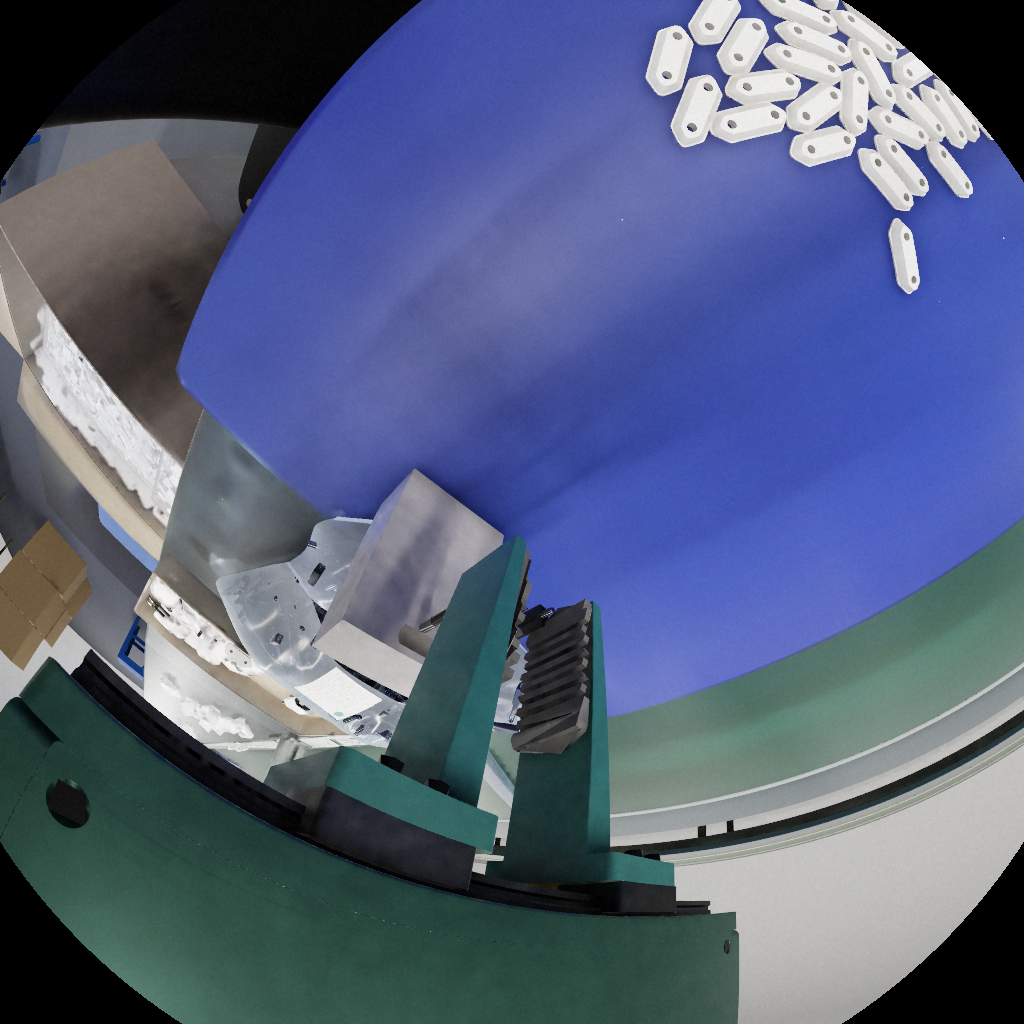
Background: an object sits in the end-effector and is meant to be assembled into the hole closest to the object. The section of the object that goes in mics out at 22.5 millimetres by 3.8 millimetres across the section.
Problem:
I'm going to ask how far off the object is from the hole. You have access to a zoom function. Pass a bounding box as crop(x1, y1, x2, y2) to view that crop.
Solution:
crop(370, 580, 570, 780)
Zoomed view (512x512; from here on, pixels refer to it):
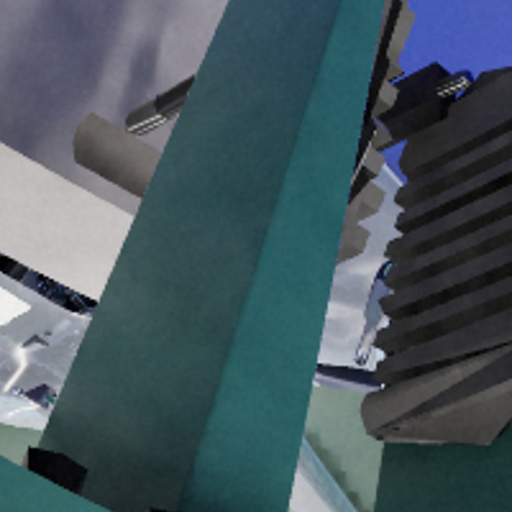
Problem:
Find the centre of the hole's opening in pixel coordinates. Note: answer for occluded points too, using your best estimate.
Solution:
(153, 175)
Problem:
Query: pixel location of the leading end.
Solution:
(181, 160)
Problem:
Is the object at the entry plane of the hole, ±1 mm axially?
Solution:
No
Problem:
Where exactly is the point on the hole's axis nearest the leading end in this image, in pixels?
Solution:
(163, 170)
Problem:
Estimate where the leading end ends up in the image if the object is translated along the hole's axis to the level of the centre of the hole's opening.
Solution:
(171, 166)
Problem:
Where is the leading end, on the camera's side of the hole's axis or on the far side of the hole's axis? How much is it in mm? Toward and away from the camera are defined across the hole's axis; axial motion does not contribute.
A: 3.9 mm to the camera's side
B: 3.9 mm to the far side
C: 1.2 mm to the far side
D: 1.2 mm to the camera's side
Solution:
B
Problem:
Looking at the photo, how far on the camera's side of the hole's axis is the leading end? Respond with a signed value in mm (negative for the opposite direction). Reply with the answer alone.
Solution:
-3.9
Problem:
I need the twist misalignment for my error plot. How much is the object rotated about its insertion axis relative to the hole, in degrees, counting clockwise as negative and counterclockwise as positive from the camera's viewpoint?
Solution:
-6°
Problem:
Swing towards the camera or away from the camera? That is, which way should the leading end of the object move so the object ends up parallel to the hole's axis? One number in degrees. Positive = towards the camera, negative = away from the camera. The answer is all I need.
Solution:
-1
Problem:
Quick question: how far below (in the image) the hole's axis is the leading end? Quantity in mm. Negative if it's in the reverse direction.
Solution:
0.0
